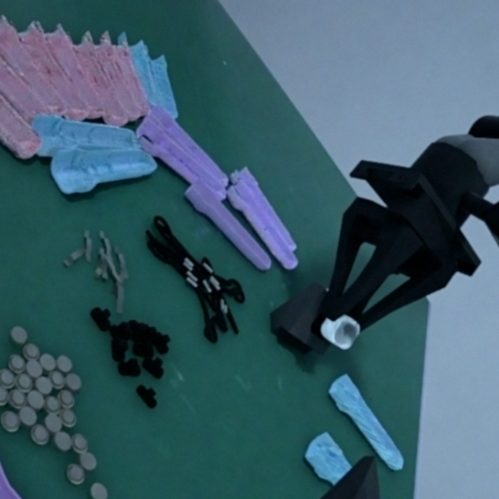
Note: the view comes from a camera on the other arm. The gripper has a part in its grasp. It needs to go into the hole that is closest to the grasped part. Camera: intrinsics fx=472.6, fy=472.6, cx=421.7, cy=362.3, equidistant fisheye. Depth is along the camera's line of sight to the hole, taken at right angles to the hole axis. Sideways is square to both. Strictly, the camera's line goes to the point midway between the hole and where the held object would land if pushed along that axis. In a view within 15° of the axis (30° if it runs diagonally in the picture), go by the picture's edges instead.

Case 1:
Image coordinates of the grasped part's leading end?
[332, 325]

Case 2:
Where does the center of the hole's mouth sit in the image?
[324, 325]

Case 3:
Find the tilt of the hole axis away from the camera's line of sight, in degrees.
39

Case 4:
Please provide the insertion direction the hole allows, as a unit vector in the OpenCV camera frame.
[-0.63, -0.45, 0.63]

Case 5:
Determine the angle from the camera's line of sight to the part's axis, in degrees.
40

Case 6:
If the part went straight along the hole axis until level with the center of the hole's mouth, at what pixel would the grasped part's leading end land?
[324, 319]

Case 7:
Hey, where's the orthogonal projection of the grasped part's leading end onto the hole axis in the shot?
[332, 331]

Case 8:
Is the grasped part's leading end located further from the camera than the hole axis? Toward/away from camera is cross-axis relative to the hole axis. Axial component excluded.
No

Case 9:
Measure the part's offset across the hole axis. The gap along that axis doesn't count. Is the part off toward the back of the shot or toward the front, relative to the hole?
Toward the front

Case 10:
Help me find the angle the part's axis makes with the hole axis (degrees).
8
